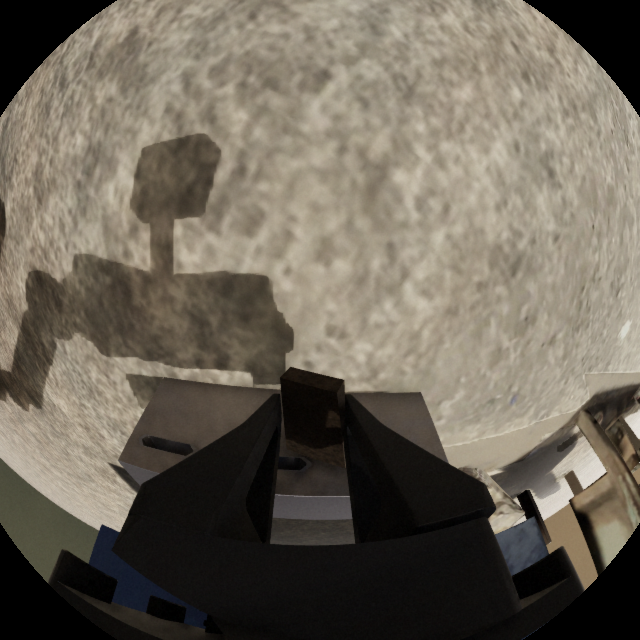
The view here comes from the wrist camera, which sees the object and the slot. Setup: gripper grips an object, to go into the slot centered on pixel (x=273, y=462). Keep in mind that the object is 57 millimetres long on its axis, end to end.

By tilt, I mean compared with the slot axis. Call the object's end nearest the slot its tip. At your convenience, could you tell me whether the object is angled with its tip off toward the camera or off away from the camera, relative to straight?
Toward

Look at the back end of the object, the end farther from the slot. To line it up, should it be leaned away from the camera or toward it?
Toward it

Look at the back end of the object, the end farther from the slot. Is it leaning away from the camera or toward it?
Away

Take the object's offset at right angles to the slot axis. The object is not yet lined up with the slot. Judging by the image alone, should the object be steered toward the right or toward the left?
Toward the left

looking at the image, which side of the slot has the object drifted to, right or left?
right

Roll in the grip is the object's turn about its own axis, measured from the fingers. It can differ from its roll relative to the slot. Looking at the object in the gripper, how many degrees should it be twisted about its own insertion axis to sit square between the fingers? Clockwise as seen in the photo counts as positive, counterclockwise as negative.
-24°

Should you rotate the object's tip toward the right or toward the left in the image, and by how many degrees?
Toward the left, 4°

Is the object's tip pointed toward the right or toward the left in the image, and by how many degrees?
Toward the right, 4°

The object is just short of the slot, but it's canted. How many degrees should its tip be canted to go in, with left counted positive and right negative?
+4°
